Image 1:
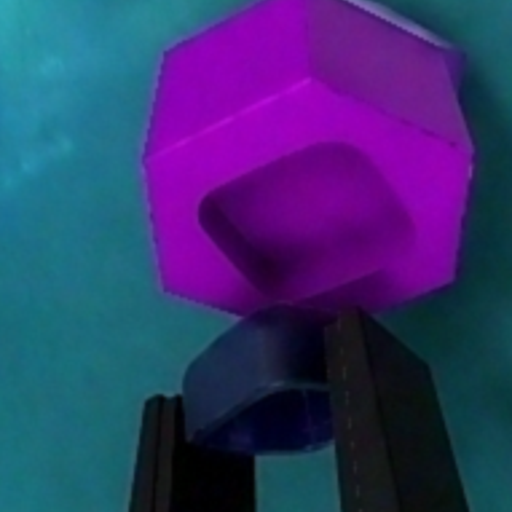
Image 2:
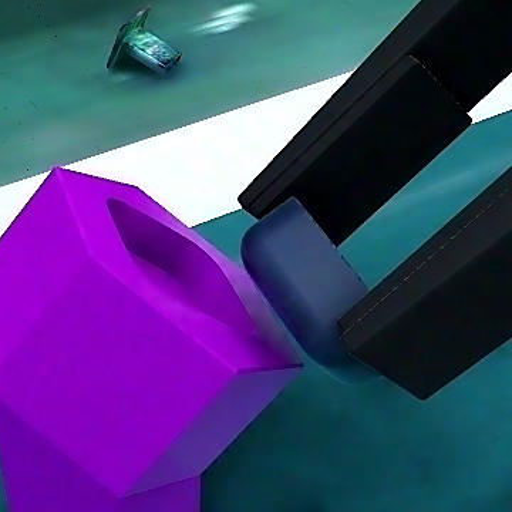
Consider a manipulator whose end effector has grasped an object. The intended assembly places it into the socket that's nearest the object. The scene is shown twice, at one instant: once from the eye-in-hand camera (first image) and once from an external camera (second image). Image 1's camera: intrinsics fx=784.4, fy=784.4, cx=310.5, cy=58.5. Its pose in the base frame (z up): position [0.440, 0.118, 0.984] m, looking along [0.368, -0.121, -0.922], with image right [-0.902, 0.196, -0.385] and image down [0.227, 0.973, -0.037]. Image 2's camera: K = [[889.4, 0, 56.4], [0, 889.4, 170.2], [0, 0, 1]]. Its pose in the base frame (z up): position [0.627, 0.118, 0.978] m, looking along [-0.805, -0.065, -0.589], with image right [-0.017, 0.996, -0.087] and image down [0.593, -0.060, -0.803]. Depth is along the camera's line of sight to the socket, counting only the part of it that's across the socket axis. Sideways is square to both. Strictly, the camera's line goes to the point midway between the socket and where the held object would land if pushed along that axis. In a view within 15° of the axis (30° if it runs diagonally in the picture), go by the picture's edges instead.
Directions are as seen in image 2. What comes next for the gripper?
Swing the object's back end 12° left and 11° toward the camera, pivoting on its leading end. Turn it 26° clockwise, as seen from its back end. Shift the object 22 mm left and 1 mm away from the camera. Then slide it straight in.

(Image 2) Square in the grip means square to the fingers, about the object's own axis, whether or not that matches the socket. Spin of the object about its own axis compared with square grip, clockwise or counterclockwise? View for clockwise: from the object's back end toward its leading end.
Counterclockwise

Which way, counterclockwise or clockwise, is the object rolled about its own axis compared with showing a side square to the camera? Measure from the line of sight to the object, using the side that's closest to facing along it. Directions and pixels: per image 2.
Clockwise
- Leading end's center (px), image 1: (281, 335)
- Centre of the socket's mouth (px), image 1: (309, 227)
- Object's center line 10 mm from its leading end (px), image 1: (290, 390)
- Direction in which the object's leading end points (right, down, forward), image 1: [-0.18, -0.73, 0.66]
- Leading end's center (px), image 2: (286, 321)
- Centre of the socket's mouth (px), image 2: (179, 263)
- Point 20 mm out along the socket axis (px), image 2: (245, 187)
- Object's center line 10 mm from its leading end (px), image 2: (330, 290)
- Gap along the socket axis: 6 mm
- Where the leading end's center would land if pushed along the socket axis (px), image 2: (266, 343)
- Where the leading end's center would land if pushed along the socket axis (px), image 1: (281, 309)
